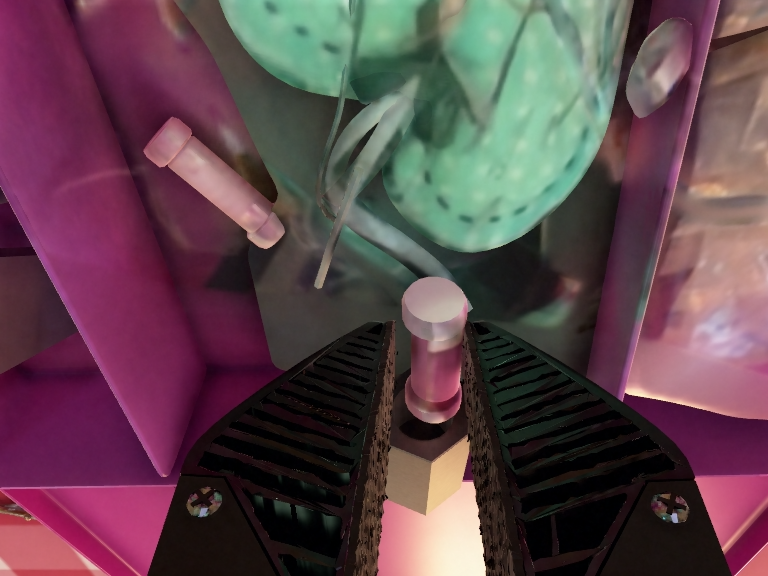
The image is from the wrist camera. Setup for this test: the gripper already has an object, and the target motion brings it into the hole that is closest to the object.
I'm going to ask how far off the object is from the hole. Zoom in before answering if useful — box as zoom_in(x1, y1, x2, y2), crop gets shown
zoom_in(330, 300, 520, 490)
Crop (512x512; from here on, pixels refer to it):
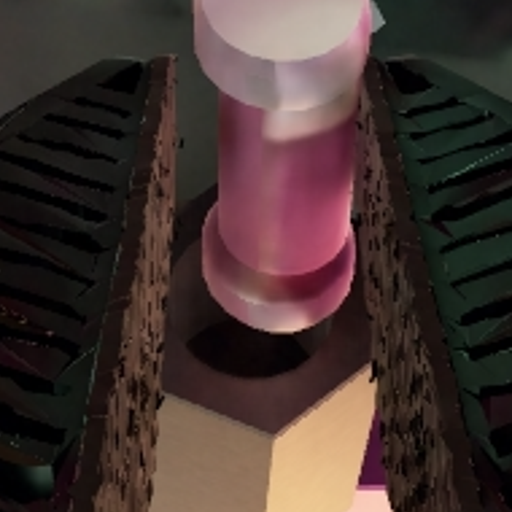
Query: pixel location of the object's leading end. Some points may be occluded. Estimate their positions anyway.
[276, 271]
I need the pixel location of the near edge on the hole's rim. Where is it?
[243, 379]
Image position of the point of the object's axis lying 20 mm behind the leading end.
[291, 133]
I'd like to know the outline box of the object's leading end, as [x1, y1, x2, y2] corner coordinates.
[202, 208, 352, 338]
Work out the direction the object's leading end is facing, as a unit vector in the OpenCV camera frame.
[0.00, 0.65, 0.76]
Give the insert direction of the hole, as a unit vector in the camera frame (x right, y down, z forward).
[0.02, 0.56, 0.83]
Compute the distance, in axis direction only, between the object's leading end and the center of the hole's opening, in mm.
1.3
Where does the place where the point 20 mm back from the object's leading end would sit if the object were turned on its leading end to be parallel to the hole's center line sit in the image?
[287, 158]
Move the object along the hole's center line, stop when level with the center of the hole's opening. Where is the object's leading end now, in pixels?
[276, 278]
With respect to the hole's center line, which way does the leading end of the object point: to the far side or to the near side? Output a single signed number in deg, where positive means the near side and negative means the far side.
6
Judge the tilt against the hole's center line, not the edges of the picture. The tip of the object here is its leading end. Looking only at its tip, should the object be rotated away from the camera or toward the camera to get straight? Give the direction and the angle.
Away from the camera, 6°
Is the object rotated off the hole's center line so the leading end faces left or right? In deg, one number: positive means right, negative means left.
0
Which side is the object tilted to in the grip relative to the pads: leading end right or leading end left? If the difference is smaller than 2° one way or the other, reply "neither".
left
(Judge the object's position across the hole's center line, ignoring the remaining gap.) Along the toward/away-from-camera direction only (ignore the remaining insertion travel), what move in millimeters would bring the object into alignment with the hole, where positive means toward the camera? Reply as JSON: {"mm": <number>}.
{"mm": 2.1}
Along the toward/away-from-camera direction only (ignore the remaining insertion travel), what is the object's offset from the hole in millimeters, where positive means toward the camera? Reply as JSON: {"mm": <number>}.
{"mm": -2.1}
